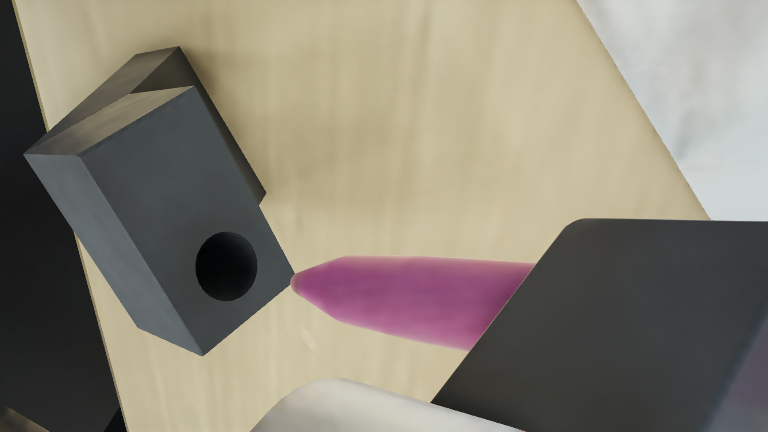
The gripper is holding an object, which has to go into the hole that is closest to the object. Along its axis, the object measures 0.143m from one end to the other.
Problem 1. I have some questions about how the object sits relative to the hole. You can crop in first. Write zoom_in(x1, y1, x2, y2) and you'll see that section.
zoom_in(180, 72, 540, 432)
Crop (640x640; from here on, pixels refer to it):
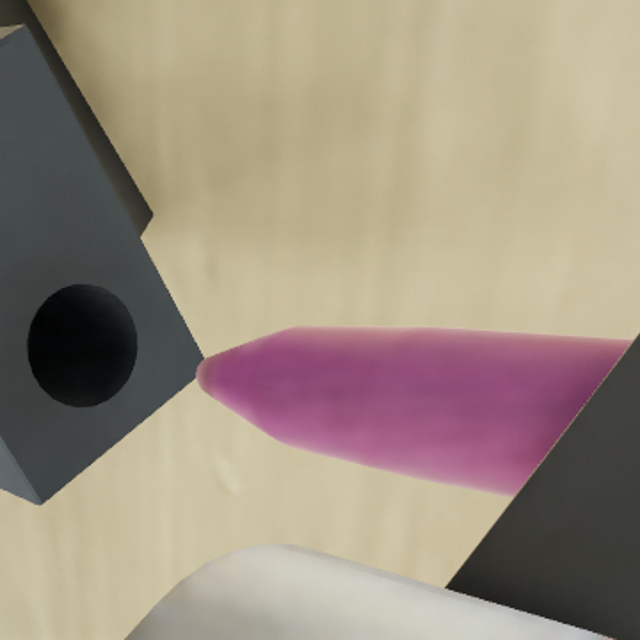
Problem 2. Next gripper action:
Tilt the object's rear end 3° down in the image and 2° away from the camera, pivoting on its leading end. Then push it straight in.
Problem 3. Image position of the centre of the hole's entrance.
(84, 345)
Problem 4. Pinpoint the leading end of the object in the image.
(207, 374)
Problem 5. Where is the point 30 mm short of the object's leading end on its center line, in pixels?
(448, 406)
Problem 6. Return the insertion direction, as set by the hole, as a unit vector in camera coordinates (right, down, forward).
[-0.65, -0.07, 0.76]
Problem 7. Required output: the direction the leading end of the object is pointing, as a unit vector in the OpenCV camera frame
[-0.63, 0.00, 0.77]
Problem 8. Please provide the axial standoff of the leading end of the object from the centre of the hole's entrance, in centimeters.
2.02 cm
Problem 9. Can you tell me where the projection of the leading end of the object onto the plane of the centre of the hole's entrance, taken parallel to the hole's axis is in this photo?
(89, 346)
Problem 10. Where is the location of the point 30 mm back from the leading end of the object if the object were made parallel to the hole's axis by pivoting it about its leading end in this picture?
(454, 434)
